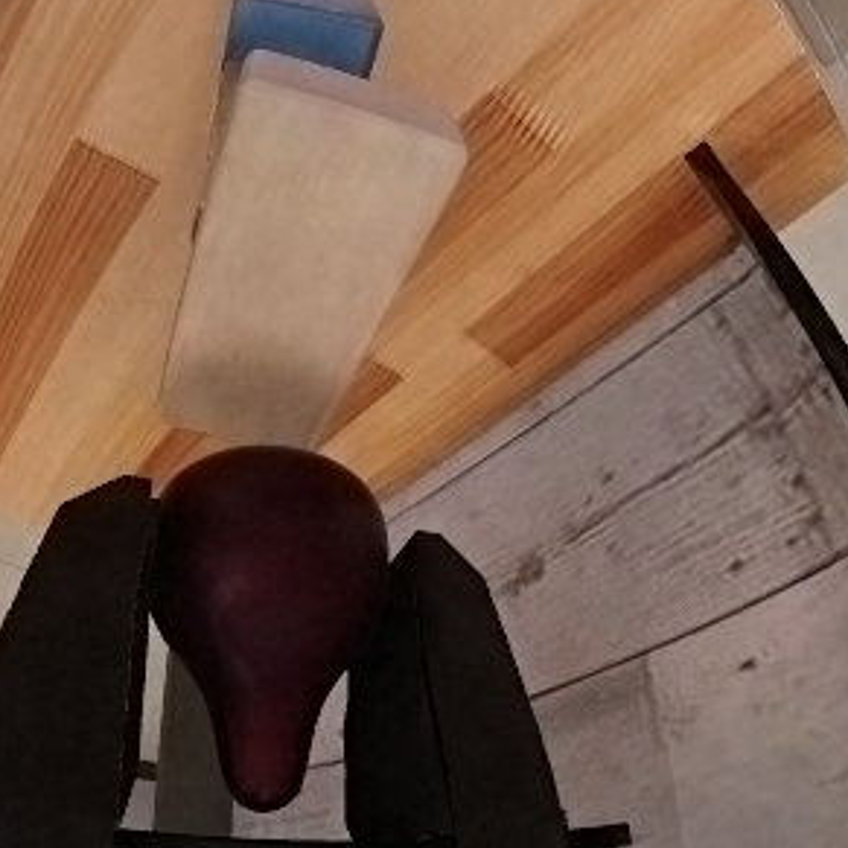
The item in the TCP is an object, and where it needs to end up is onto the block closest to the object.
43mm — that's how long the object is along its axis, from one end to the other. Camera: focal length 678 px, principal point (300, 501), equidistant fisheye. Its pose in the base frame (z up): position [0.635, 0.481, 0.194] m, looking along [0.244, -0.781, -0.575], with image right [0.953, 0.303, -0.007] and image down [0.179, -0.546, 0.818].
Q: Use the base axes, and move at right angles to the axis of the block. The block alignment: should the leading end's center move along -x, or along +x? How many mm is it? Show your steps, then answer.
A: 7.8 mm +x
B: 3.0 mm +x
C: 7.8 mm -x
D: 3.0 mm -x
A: Move right ≈ 1.4 mm, along [0.97, 0.25, 0.00]
Move to the far side ≈ -17.6 mm, along [0.25, -0.97, 0.00]
x: 1.4 × 0.97 + -17.6 × 0.25 = -3.0 mm
=> D

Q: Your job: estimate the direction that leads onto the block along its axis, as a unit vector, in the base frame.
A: [0.00, 0.00, -1.00]

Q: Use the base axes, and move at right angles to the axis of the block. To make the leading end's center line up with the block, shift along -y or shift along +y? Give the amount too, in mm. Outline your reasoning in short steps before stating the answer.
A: Move right ≈ 1.4 mm, along [0.97, 0.25, 0.00]
Move to the far side ≈ -17.6 mm, along [0.25, -0.97, 0.00]
y: 1.4 × 0.25 + -17.6 × -0.97 = 17.4 mm
=> +y, 17.4 mm

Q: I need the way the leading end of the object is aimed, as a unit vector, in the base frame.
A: [-0.02, 0.01, -1.00]

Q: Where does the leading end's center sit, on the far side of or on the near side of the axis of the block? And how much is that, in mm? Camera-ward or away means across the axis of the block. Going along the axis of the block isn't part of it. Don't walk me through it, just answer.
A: Far side, 17.6 mm

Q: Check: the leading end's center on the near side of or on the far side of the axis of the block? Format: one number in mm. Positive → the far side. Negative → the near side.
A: 17.6

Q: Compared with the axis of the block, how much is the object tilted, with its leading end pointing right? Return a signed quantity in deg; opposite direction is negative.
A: -1

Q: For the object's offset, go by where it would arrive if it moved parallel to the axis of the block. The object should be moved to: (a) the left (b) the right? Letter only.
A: b

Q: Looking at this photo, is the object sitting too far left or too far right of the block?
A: It's sitting too far left.

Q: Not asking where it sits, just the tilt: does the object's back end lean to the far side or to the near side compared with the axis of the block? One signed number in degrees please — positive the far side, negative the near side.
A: 1

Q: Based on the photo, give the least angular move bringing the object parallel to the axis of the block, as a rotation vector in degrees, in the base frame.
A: [0, -1, 0]
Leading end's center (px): (267, 494)
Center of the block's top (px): (285, 308)
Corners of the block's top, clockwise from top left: (241, 80), (477, 155), (313, 458), (152, 426)
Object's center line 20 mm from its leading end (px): (265, 626)
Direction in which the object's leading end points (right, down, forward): [-0.01, -0.83, 0.56]
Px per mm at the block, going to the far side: 5.5
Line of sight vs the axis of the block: 39 deg
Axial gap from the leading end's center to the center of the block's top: 19.5 mm
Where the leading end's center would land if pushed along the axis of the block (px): (272, 394)
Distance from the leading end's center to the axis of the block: 17.7 mm
